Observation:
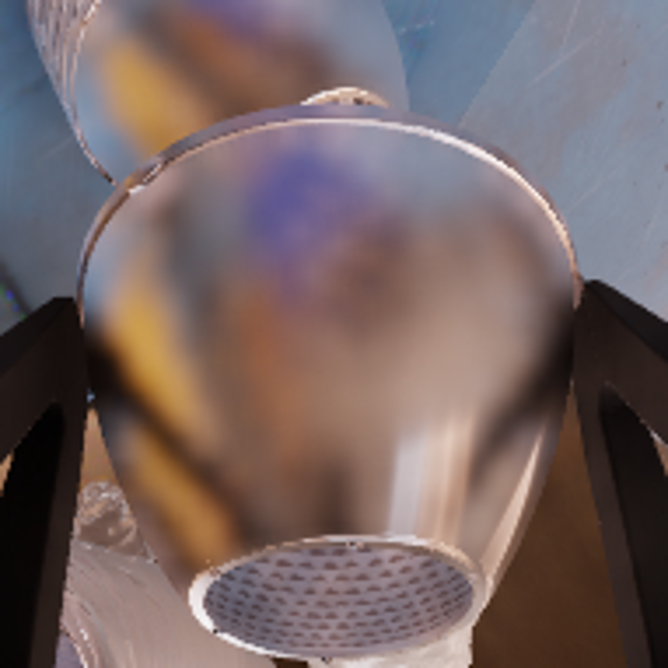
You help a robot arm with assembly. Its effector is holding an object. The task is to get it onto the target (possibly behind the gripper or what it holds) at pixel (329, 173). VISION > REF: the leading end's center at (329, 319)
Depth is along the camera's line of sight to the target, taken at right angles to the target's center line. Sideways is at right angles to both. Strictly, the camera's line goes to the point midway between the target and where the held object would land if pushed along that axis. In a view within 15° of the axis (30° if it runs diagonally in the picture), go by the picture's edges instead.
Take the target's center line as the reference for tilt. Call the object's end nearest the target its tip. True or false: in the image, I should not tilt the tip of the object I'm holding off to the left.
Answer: False
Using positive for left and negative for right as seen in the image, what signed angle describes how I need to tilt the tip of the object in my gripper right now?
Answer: 23°
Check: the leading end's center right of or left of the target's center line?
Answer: left
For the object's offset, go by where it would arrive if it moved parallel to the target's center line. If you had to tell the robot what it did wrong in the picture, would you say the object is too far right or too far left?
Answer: I'd say it's too far left.
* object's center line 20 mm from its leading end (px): (332, 431)
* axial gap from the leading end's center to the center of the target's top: 28.4 mm
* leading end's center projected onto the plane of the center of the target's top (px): (249, 211)
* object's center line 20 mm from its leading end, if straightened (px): (402, 415)
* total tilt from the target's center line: 26 deg
